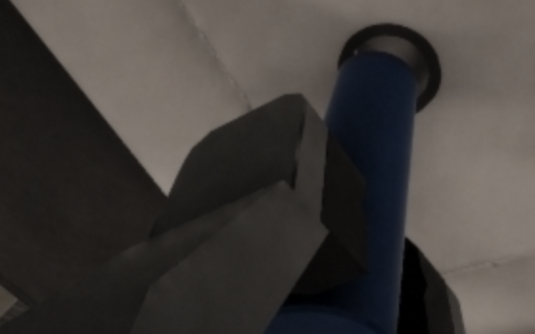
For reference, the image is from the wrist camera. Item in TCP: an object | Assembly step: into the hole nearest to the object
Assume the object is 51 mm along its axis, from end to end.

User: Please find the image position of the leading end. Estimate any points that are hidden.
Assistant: (377, 83)

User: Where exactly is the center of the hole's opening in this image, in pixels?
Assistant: (388, 73)

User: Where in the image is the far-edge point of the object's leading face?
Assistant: (366, 111)

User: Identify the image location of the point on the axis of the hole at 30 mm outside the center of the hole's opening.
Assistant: (359, 156)

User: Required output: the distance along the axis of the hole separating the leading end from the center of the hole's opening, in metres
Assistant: 0.005 m

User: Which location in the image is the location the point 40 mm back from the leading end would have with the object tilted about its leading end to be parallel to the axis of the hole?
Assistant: (323, 225)

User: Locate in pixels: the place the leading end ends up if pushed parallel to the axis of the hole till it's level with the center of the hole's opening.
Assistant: (381, 71)

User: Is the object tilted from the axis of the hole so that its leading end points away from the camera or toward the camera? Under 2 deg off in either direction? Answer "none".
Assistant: Toward

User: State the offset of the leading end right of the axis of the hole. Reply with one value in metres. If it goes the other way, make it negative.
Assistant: -0.001

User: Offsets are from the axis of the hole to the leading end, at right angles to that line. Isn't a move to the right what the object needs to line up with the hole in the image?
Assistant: Yes

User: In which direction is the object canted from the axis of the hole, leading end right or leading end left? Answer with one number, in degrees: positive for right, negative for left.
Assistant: -6

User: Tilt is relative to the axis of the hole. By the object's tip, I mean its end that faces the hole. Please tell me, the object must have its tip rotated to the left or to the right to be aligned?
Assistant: To the right.
